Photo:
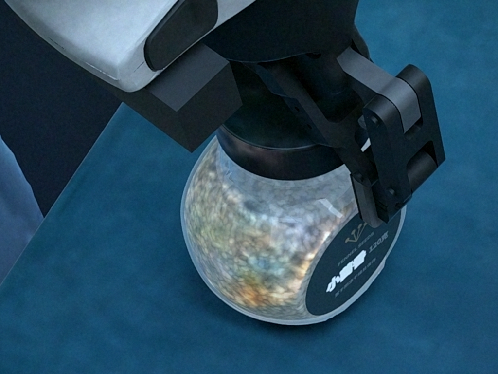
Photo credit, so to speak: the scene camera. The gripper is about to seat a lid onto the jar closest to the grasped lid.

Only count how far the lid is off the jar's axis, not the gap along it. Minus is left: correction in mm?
-0.8 mm
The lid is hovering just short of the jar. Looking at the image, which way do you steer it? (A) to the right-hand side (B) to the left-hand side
B
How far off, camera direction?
1.2 mm too far from the camera.
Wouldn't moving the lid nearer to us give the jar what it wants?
Yes
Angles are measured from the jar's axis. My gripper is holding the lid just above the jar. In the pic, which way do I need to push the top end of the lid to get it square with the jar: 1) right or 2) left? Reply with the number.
1
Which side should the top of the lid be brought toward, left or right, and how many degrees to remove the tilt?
Right, 5°
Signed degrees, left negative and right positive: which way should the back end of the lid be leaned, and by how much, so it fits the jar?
+5°
